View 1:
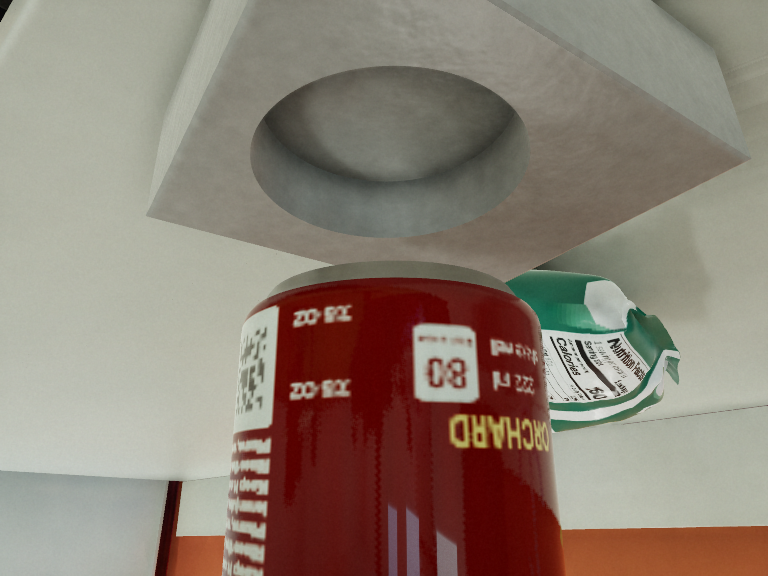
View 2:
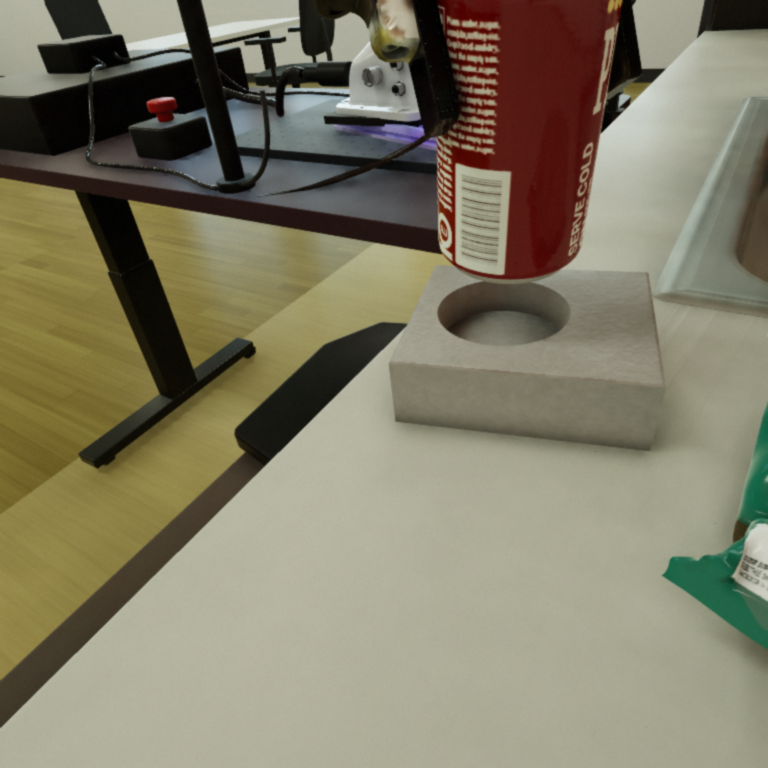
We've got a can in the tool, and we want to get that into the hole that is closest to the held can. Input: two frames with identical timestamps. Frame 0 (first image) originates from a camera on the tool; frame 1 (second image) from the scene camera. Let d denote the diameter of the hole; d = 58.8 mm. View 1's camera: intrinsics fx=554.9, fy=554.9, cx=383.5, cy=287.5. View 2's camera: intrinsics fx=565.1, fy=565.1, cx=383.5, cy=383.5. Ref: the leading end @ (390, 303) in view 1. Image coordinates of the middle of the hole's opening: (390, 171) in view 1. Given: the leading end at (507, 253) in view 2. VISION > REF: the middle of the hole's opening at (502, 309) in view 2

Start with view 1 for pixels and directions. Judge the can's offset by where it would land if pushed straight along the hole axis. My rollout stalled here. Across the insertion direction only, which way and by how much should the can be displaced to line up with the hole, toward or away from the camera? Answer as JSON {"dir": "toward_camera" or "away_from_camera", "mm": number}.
{"dir": "toward_camera", "mm": 4.1}
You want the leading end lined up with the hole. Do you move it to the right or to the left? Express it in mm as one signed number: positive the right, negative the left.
0.5
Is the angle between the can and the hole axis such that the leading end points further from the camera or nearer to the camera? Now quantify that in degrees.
nearer, 5°
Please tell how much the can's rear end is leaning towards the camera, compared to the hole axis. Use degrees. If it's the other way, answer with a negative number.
-5
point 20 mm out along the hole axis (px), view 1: (391, 253)
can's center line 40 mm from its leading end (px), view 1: (393, 518)
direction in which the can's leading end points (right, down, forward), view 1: [-0.01, -0.95, 0.32]
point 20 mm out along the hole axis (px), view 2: (503, 269)
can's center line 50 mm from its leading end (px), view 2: (516, 128)
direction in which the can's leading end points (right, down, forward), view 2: [0.08, 0.74, 0.67]
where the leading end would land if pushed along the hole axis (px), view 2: (505, 314)
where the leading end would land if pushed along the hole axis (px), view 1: (388, 182)
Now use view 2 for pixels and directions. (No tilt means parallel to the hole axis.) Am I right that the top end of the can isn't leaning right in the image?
No
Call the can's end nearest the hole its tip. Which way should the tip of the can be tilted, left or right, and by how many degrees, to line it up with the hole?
Right, 2 degrees
